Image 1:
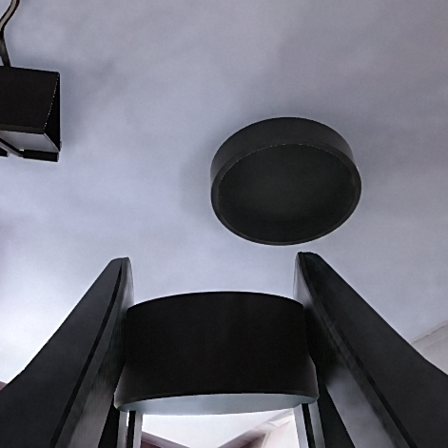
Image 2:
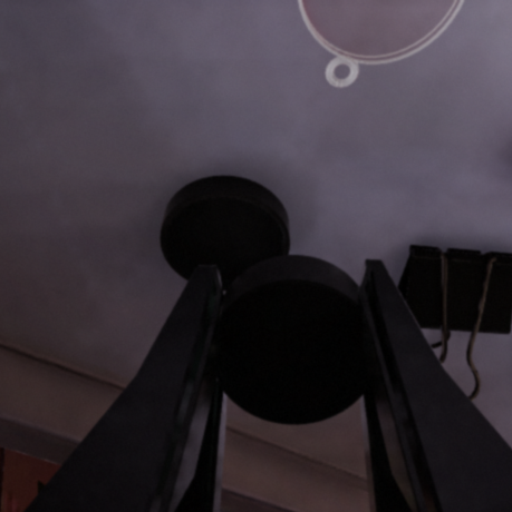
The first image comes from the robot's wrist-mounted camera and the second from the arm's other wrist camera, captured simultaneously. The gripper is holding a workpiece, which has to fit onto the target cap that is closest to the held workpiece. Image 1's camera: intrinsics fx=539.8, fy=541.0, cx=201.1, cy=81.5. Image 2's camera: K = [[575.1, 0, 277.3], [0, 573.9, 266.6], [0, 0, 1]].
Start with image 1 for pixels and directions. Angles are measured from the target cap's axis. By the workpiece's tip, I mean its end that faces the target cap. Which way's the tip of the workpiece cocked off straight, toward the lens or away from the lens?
Toward
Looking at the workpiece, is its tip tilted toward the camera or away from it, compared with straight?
toward
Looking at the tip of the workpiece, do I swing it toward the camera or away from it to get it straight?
Away
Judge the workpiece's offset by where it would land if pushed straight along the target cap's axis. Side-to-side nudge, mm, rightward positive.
15.5 mm
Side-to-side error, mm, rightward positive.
-15.5 mm
